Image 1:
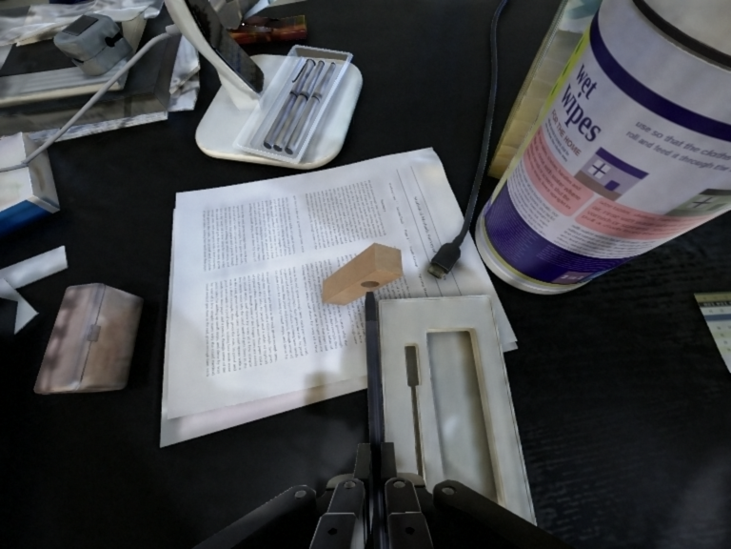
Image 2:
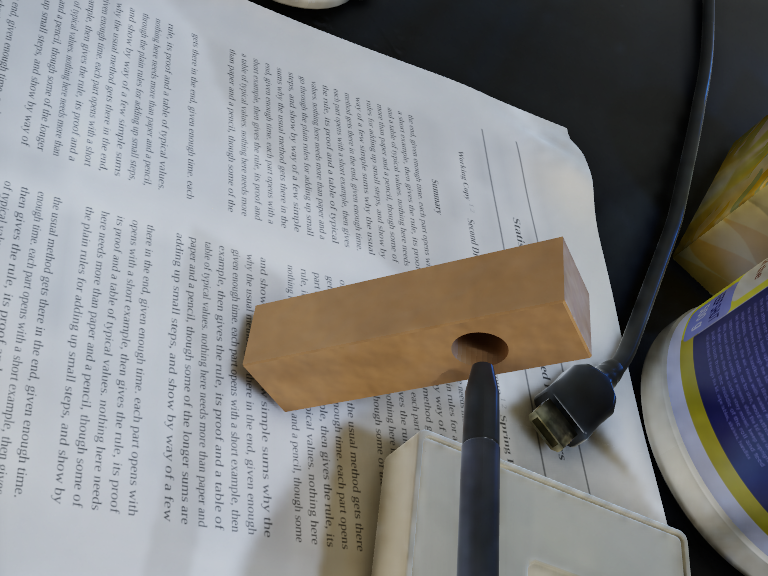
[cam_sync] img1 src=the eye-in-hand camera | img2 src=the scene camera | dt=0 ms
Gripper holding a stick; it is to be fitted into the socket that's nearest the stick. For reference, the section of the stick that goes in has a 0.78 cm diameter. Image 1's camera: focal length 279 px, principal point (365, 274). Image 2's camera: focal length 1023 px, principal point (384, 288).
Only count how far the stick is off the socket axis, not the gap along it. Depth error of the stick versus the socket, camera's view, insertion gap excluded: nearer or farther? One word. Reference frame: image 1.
nearer
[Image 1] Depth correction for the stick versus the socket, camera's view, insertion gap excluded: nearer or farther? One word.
farther
